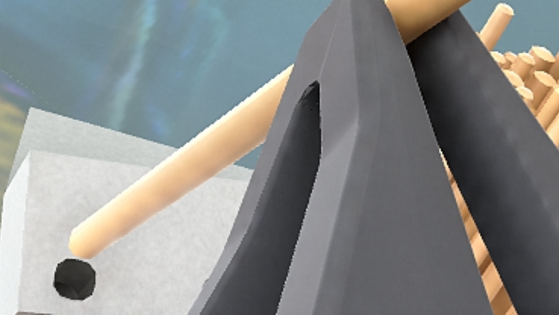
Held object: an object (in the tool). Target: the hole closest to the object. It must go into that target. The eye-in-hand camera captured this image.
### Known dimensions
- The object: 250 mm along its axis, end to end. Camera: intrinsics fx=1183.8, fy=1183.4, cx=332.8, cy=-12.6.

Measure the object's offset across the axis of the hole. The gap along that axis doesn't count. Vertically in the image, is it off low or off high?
High
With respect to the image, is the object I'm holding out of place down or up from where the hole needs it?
up
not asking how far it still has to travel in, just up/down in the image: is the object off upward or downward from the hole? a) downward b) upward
b
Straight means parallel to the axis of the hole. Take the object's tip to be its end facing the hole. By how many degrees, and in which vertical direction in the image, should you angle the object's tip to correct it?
10° down
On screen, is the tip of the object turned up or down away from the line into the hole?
up
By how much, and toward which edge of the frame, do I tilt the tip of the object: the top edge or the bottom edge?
10° toward the bottom edge
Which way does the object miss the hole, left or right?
left
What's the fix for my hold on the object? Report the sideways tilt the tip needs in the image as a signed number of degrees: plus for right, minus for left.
2°
